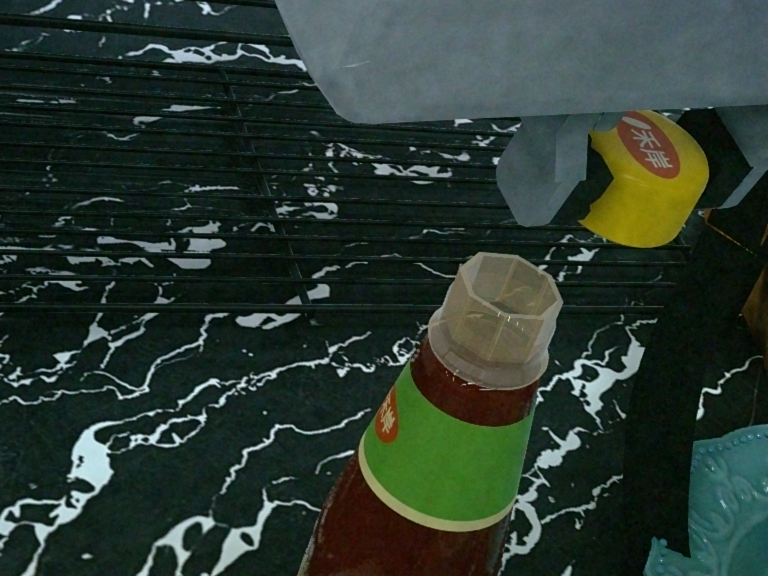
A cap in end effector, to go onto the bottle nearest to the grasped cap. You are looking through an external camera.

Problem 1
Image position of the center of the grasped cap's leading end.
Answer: (616, 200)
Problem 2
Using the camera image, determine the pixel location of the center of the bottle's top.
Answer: (511, 285)
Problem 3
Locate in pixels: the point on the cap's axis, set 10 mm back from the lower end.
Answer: (634, 167)
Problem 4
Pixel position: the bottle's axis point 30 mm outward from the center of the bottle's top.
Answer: (552, 182)
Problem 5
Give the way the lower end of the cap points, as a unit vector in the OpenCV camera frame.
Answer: [-0.29, 0.69, 0.66]
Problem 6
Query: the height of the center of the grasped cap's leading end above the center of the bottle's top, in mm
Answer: 28.1
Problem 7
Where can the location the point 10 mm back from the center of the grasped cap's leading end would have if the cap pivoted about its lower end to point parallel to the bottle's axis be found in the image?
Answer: (632, 164)
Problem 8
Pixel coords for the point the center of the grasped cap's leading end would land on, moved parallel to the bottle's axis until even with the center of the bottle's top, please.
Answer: (575, 294)
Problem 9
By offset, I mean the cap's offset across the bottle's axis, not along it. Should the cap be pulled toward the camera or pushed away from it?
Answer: pulled
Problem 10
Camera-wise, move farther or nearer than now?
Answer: Nearer
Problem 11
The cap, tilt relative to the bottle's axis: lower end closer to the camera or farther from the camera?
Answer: Farther
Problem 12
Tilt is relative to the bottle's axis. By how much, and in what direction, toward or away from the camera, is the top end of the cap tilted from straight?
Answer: 4.3° toward the camera
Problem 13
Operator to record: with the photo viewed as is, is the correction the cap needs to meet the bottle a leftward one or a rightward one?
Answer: Leftward
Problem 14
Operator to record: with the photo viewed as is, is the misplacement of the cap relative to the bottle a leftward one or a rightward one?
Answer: Rightward
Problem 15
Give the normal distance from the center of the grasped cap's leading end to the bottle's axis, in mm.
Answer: 16.3
